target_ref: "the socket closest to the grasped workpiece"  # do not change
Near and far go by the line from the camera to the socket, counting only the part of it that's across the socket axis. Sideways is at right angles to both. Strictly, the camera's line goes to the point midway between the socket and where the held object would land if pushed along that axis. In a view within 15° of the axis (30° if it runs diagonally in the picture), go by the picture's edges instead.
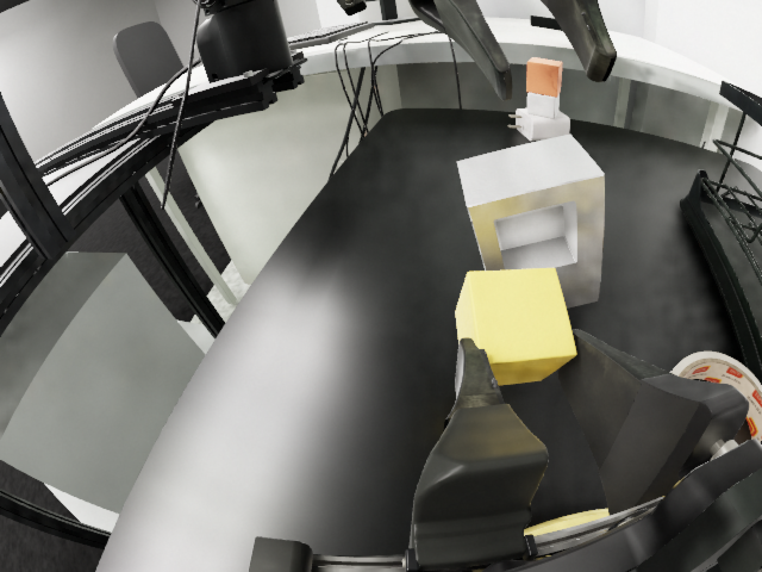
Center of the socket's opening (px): [539, 242]
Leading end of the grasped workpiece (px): [502, 290]
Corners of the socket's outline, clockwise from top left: [493, 219], [576, 200], [577, 262], [506, 278]
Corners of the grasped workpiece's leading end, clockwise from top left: [466, 269], [556, 266], [528, 306], [454, 311]
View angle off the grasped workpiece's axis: 65°
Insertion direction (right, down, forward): [0.08, -0.73, 0.68]
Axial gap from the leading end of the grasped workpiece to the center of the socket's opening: 26 mm
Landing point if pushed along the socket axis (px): [492, 248]

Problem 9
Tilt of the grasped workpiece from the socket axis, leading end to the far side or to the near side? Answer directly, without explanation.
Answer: Near side

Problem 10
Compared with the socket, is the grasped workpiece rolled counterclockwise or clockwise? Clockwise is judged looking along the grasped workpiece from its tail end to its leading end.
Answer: Clockwise

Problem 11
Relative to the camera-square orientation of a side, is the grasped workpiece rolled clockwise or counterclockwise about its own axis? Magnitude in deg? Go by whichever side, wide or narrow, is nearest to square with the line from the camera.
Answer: Clockwise, 20°
